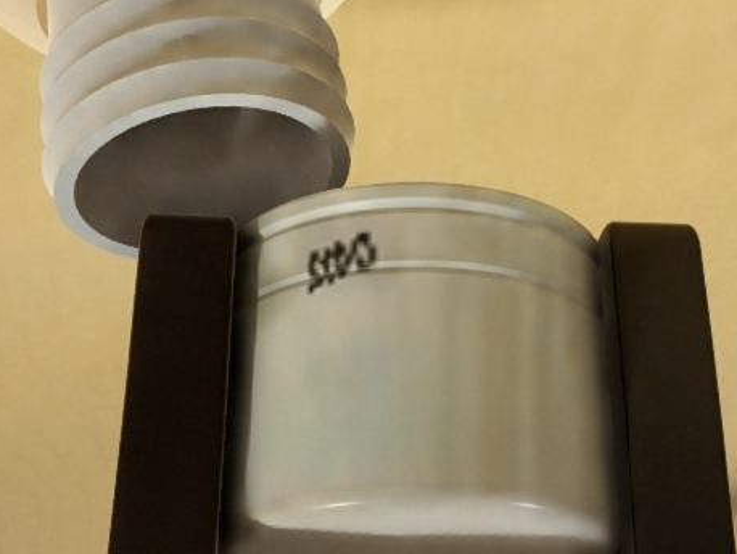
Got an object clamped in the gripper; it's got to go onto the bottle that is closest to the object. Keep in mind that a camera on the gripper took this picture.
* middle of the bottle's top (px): (205, 183)
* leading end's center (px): (412, 267)
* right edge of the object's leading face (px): (602, 264)
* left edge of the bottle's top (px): (55, 212)
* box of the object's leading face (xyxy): [221, 179, 603, 338]
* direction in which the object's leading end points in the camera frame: [-0.01, -0.79, 0.61]
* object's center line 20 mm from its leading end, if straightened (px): (466, 502)
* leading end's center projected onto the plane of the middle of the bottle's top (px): (392, 178)

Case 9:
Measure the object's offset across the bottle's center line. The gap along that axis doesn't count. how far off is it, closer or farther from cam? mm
farther, 4.8 mm

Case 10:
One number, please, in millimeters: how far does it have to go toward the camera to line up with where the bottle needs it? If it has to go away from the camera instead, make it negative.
+4.8 mm

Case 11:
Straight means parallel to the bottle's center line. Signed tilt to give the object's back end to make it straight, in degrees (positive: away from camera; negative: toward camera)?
-4.7°

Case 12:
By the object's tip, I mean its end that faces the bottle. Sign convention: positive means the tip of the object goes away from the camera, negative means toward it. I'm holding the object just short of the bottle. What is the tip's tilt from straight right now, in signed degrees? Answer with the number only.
-4.7

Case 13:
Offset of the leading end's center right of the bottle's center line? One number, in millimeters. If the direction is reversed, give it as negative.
16.0
